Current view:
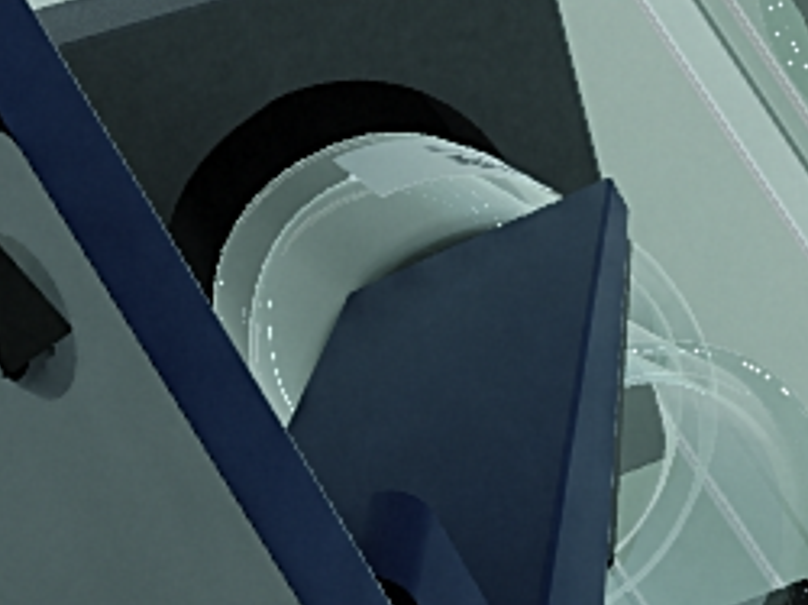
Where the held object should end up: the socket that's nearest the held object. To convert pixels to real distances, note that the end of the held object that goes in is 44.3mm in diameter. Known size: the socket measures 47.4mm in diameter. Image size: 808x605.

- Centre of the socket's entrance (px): [351, 267]
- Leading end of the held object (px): [384, 301]
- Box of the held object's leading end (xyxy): [211, 130, 549, 471]
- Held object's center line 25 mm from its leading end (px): [437, 353]
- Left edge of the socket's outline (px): [160, 281]
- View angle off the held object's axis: 20°
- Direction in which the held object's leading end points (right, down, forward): [-0.32, -0.09, 0.94]
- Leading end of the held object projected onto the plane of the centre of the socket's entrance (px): [378, 294]
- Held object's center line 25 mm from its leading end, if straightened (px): [437, 354]

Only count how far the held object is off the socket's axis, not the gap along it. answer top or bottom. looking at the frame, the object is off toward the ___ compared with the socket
bottom

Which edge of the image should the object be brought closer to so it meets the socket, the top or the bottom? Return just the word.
top
